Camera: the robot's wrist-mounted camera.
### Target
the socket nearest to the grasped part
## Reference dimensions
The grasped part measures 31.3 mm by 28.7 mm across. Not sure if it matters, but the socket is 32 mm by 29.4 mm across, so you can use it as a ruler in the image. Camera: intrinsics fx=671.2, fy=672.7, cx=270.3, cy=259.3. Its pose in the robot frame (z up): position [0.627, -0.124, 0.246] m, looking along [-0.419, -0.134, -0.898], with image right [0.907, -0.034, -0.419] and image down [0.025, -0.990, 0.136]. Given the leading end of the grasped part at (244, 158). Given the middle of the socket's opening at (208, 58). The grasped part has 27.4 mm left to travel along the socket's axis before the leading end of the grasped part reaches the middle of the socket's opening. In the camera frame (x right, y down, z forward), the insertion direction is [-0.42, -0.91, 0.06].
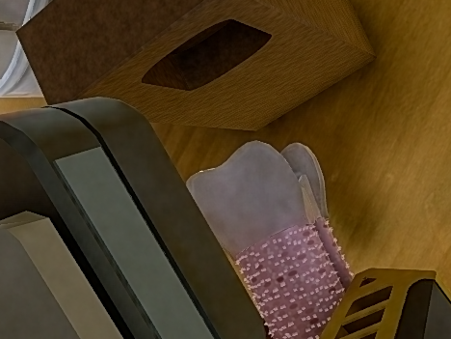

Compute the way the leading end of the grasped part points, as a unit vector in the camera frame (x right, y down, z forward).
[-0.42, -0.91, 0.05]

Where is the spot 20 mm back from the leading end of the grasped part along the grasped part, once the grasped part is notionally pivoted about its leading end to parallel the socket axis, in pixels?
(276, 227)

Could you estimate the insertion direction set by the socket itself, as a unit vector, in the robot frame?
[-0.42, 0.91, 0.00]

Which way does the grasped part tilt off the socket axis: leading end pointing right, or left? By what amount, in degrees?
0°

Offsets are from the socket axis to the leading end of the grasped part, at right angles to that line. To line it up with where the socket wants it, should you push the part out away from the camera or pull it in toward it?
Pull in

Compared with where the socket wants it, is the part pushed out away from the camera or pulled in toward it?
Pushed out

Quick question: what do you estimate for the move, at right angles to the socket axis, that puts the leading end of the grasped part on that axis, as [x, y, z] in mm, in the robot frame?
[2.7, 1.3, 0.8]

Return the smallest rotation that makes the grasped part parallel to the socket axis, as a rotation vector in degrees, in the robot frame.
[-1, 0, 0]

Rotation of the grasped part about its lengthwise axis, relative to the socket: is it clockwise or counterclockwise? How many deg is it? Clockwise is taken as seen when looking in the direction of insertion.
Clockwise, 1°
